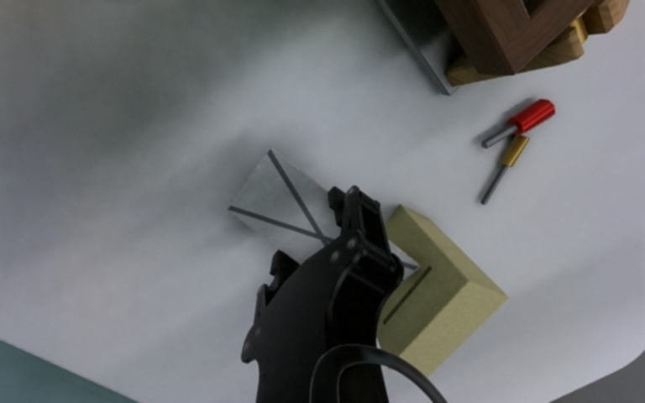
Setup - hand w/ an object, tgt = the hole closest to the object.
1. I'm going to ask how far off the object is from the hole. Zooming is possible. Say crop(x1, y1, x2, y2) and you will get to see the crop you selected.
crop(140, 23, 520, 403)
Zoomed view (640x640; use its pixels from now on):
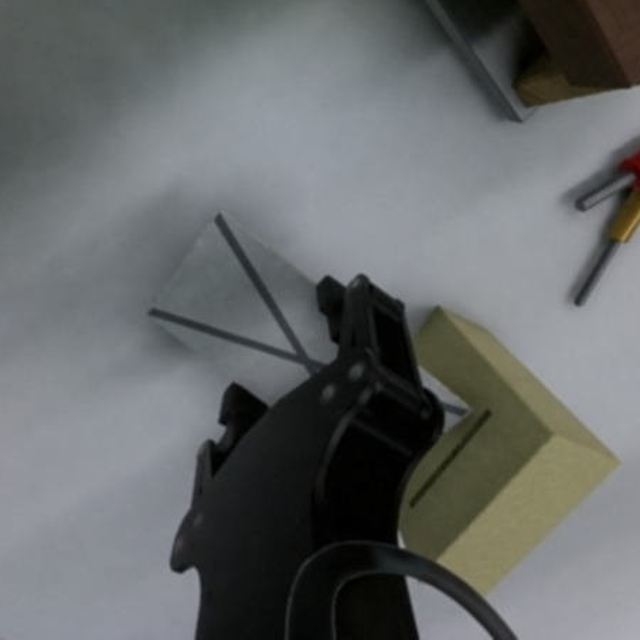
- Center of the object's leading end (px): (423,449)
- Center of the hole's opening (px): (448,460)
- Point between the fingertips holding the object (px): (290,347)
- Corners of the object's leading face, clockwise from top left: (379,484), (472,407), (473,410), (379,488)
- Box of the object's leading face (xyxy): [379, 407, 473, 488]
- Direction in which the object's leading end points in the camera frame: [0.78, 0.61, 0.12]
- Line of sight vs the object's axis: 61 degrees
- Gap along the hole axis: 9.8 mm
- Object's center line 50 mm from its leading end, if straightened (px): (322,415)
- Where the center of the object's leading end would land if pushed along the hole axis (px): (441,455)
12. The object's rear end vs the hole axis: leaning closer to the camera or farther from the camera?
Farther
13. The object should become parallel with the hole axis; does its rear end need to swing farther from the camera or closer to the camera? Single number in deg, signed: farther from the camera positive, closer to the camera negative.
-9
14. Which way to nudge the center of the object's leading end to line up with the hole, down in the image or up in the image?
Down
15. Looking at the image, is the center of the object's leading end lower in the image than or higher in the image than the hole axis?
Higher
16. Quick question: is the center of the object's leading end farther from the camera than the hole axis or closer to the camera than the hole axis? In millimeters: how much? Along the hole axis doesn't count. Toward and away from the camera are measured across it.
Farther, 4.8 mm
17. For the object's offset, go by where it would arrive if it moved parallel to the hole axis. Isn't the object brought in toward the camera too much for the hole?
No
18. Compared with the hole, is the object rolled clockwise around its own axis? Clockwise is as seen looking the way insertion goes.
Yes
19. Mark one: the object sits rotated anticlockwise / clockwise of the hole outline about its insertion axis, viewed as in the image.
clockwise
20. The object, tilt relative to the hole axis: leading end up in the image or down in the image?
Down
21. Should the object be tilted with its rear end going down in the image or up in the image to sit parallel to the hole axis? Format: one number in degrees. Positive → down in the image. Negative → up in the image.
17
